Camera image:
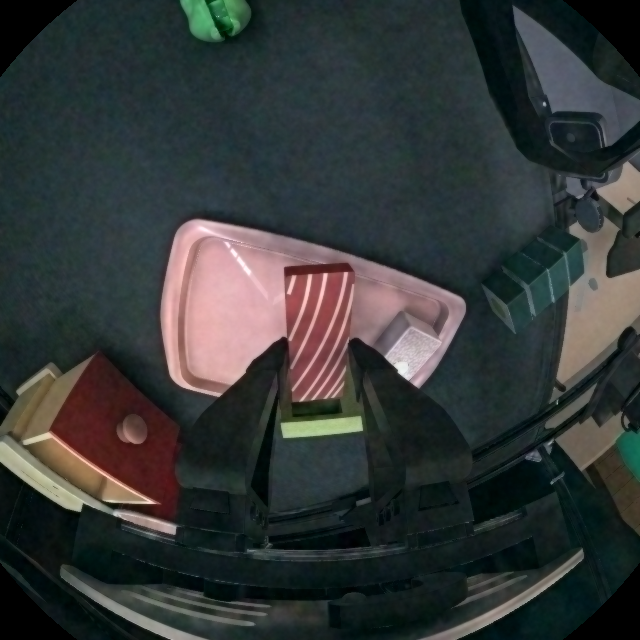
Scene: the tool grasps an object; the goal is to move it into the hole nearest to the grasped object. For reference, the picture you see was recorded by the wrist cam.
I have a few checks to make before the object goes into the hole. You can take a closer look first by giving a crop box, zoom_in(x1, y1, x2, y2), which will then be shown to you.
zoom_in(200, 260, 410, 470)
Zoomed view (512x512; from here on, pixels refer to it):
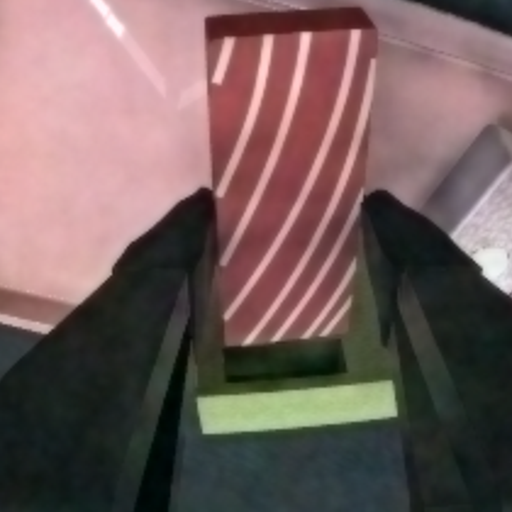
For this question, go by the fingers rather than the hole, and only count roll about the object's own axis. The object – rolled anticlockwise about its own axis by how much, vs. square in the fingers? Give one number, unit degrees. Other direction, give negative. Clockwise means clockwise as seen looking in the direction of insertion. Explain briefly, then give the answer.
Across its leading end, its midline runs from (223, 333) to (343, 318)
Square in the fingers, that would run from (222, 325) to (344, 325)
So it's rolled about 10° anticlockwise
Answer: 10
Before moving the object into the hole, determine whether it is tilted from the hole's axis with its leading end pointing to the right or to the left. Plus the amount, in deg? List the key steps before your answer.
Leading end at (283, 326)
50 mm back along its center line: (288, 138)
If it were straight, that would be at (281, 139)
The difference has a component of 6.4 px to the right
At about 5.64 px/mm, that's 6.4 / 5.64 = 1.1 mm
Its tail end leans asin(1.1 / 50) = 1° that way, so its leading end points to the left
Answer: Left, 1°
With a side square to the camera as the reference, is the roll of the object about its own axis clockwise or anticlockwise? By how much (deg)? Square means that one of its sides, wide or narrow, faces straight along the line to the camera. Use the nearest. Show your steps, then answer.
Across its leading end, its midline runs from (223, 333) to (343, 318)
Square to the camera, that would run from (222, 324) to (344, 327)
So it's rolled about 11° anticlockwise
Answer: Anticlockwise, 11°
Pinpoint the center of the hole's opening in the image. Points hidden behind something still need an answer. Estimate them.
(284, 361)
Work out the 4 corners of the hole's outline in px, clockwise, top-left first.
(222, 348), (341, 338), (348, 373), (224, 383)
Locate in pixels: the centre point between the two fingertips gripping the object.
(288, 198)
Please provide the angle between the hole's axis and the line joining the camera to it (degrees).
38°
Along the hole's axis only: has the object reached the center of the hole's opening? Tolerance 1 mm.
No
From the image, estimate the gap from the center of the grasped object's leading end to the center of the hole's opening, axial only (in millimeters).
11.9 mm
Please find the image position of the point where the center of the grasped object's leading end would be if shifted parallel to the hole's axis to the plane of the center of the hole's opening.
(284, 358)
